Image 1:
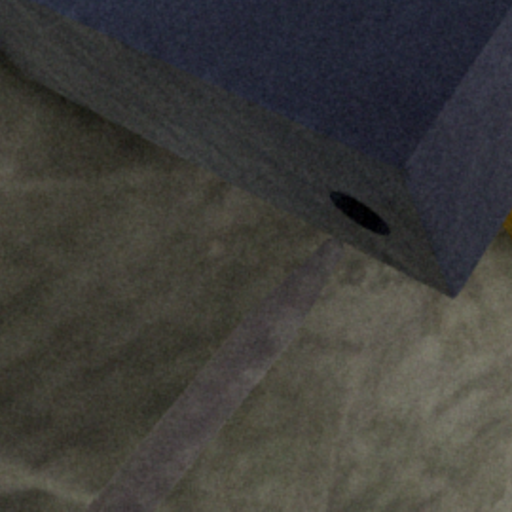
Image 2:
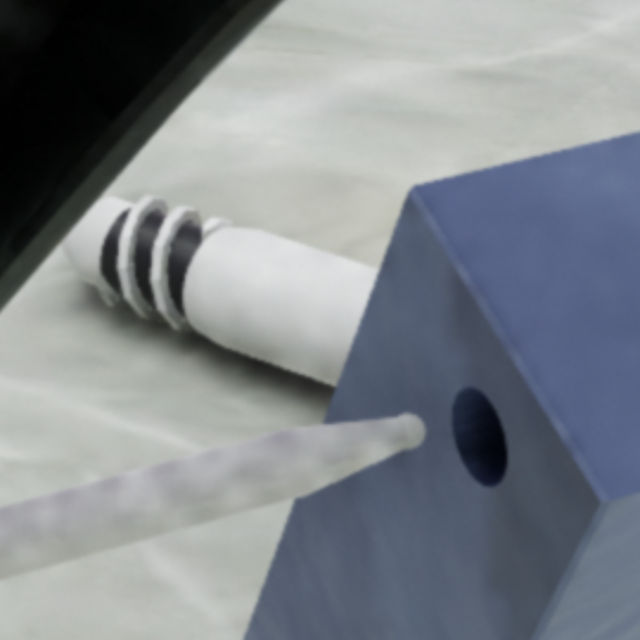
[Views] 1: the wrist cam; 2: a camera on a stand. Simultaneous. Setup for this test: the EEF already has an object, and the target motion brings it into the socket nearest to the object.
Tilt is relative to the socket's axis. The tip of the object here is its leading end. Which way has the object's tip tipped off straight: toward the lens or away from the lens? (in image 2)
Toward the lens, by 4.9°.
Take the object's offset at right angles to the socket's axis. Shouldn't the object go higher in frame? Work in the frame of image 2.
No
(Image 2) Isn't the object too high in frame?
Yes
